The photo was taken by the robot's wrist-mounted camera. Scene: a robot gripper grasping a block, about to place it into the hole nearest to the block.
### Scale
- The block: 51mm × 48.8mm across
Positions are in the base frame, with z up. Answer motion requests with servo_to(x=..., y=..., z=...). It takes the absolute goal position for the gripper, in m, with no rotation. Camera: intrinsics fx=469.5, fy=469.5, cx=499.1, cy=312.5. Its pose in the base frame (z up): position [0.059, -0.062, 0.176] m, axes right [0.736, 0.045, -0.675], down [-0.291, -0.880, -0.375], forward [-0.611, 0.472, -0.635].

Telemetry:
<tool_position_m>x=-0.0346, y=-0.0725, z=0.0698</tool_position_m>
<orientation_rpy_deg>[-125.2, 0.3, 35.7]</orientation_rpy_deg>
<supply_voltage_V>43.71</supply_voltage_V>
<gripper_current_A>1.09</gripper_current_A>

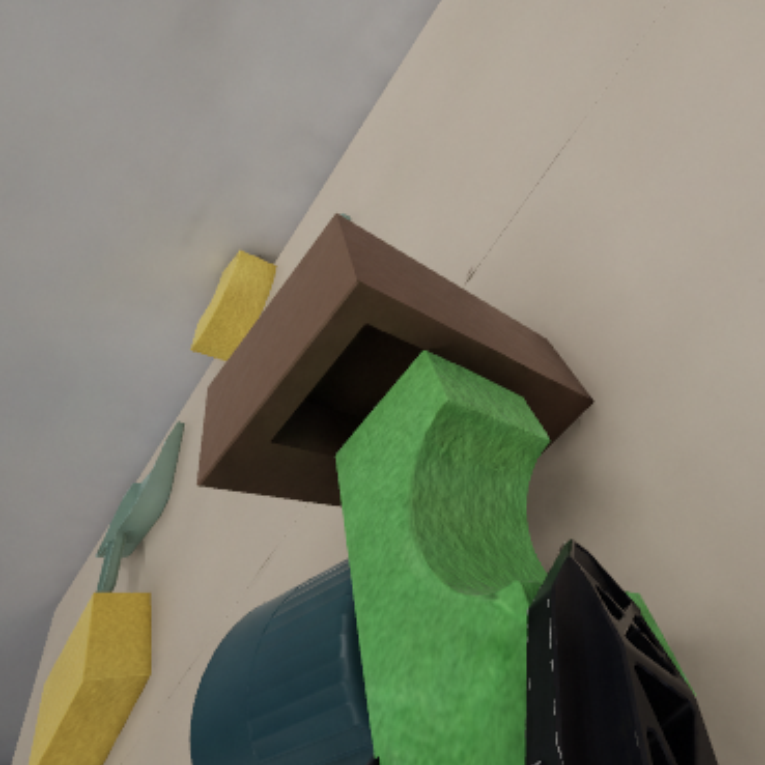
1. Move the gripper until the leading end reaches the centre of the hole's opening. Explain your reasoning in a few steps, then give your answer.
Now at x=-0.0346, y=-0.0725, z=0.0698
Move by x=-0.0044, y=0.0016, z=0.0195
x: -0.0346 - 0.0044 = -0.0390
y: -0.0725 + 0.0016 = -0.0709
z: 0.0698 + 0.0195 = 0.0893
So: servo_to(x=-0.0390, y=-0.0709, z=0.0893)
